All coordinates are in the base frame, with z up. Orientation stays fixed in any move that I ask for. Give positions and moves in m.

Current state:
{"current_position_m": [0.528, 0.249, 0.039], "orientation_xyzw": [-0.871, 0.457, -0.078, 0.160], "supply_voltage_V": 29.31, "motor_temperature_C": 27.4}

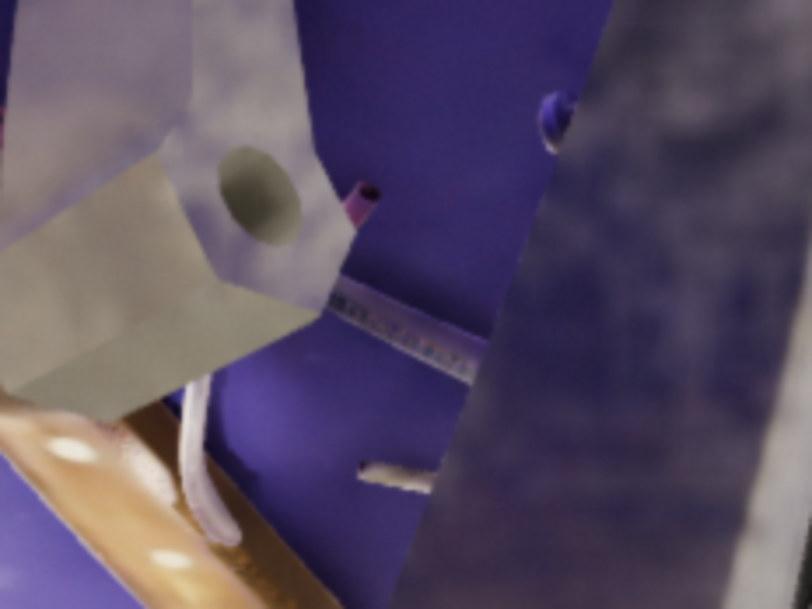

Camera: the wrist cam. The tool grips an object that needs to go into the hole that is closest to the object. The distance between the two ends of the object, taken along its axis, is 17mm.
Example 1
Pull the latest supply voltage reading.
29.31 V
